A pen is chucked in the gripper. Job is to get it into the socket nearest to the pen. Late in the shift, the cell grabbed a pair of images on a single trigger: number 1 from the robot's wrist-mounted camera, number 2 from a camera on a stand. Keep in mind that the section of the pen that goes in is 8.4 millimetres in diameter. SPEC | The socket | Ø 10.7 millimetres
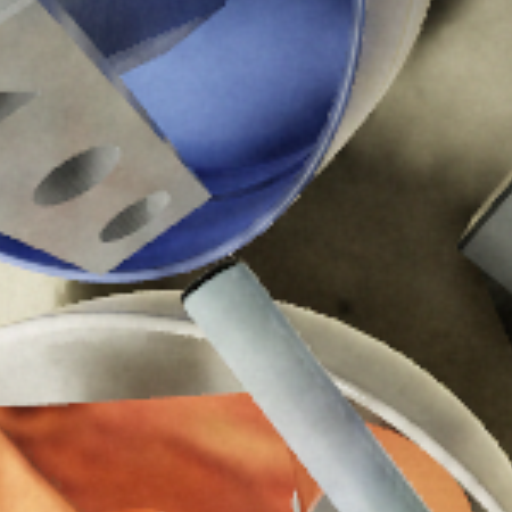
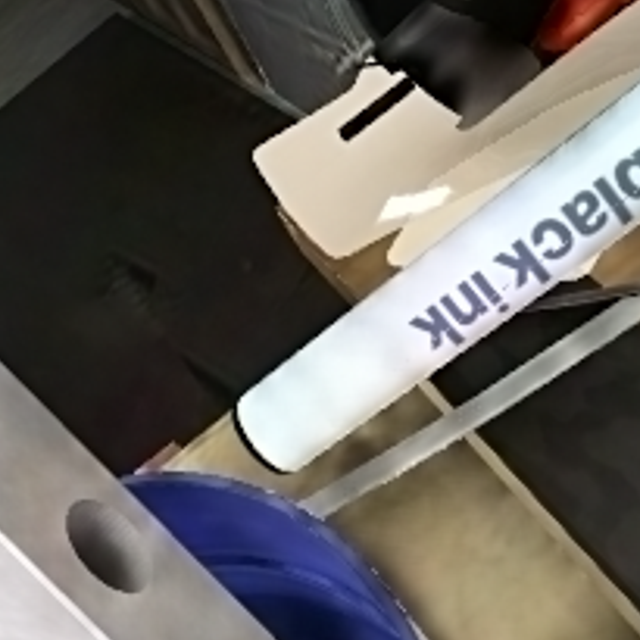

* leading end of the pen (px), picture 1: (208, 276)
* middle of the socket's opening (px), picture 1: (77, 176)
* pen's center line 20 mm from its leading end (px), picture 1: (315, 418)
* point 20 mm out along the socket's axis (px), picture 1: (191, 321)
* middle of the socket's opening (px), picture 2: (111, 545)
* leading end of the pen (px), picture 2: (258, 441)
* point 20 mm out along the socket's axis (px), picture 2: (258, 414)
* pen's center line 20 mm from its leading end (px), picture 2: (437, 306)
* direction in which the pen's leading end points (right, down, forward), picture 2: [-0.71, 0.57, 0.41]
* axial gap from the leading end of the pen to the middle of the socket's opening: 17 mm
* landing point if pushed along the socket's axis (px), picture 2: (142, 542)
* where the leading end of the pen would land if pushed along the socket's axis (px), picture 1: (116, 158)
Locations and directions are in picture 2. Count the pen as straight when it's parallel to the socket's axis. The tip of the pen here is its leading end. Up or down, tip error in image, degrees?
Up 4°
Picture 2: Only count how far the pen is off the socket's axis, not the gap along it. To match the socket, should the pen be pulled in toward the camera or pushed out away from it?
Pulled in
